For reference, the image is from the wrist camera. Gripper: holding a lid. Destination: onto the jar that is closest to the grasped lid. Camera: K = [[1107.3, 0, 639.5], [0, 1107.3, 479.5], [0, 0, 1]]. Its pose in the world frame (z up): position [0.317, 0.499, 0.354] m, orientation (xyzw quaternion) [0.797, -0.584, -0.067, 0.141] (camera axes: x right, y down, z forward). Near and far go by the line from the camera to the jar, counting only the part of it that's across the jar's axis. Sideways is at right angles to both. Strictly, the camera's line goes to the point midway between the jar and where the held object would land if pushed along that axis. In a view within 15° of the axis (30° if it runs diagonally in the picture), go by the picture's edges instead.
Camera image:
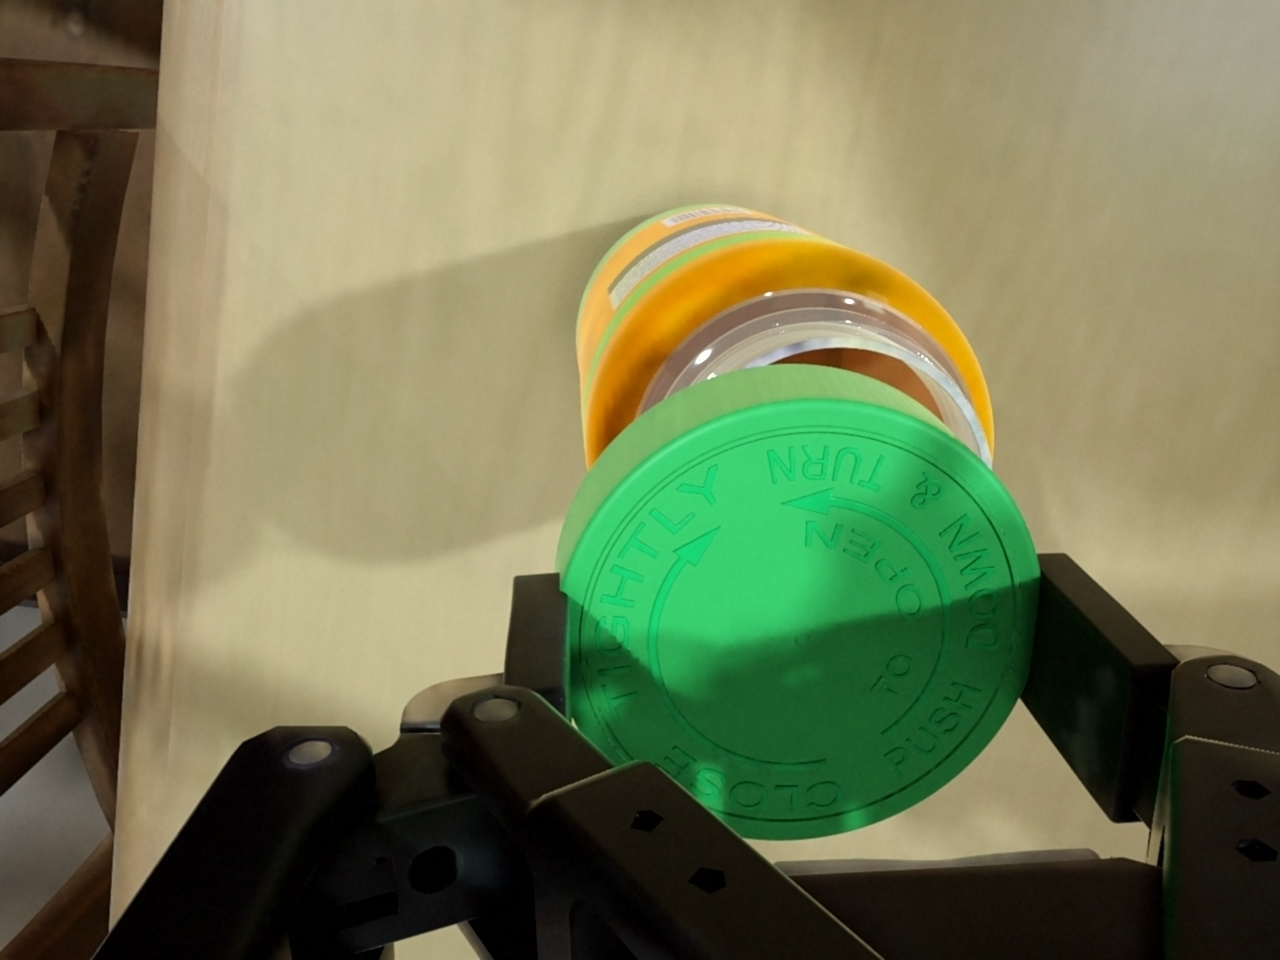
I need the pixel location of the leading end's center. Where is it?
(778, 582)

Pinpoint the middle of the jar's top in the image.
(831, 502)

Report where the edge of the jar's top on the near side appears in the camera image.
(752, 361)

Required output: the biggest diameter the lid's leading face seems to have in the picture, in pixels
449

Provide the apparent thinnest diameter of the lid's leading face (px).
401

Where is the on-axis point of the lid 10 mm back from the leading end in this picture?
(790, 610)

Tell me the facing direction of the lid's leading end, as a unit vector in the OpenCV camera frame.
[-0.06, -0.33, 0.94]

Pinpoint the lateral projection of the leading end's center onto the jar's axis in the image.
(878, 572)

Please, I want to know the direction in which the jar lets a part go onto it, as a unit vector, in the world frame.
[0.00, 0.00, -1.00]

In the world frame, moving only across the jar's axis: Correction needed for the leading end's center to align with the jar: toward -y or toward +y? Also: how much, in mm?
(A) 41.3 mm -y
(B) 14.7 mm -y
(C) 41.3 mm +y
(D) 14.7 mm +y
B

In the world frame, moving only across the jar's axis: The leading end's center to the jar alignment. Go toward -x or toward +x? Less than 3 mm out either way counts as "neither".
+x

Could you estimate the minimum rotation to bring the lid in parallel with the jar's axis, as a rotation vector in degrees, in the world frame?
[-1, 2, 0]

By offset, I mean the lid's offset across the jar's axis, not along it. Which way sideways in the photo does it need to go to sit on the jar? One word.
right

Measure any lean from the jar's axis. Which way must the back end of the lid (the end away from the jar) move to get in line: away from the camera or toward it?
Toward it

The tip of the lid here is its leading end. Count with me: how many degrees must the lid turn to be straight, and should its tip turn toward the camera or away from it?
2 degrees, away from the camera.

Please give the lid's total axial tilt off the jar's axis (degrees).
2
